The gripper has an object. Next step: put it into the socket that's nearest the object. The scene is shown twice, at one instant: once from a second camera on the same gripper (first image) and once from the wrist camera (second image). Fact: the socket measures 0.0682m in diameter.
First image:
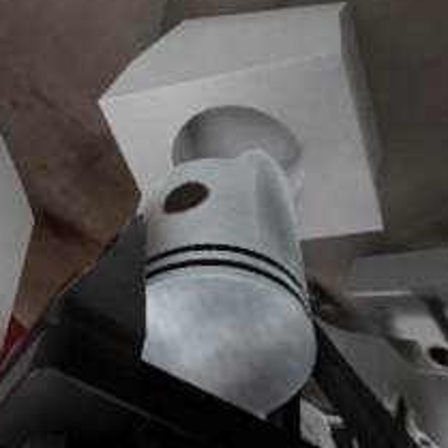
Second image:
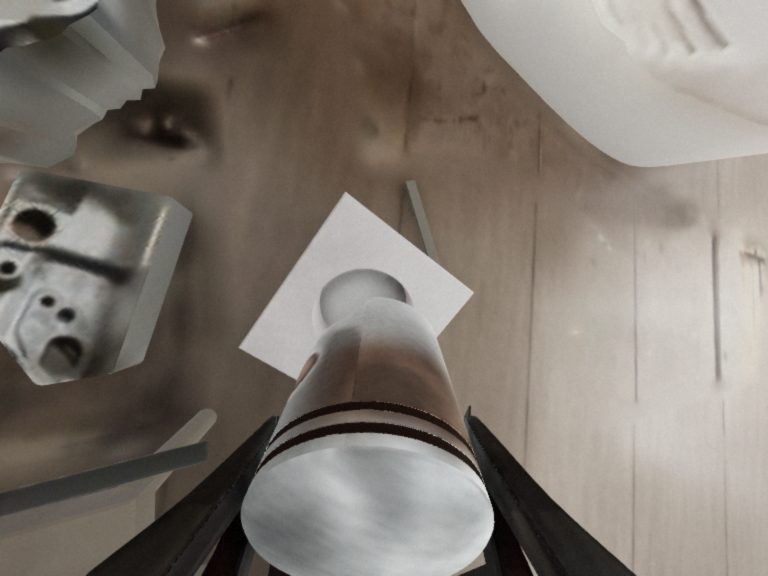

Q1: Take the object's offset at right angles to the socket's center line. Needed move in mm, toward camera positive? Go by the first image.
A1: -6 mm
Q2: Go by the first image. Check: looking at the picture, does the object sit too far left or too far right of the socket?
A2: Too far left
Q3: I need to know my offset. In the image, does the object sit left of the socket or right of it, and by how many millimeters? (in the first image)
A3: Left of it, 4 mm
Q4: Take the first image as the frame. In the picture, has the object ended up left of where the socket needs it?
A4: Yes
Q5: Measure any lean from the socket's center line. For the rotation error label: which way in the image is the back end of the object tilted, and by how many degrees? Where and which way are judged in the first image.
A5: Right, 8°
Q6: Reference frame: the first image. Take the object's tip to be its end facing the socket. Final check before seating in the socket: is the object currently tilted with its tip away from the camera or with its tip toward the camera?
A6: It is tilted with its tip 6° away from the camera.
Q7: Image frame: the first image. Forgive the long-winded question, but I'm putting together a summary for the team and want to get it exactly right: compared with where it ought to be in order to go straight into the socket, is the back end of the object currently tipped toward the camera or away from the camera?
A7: Toward
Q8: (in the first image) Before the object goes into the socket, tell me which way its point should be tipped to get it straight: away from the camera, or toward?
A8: Toward
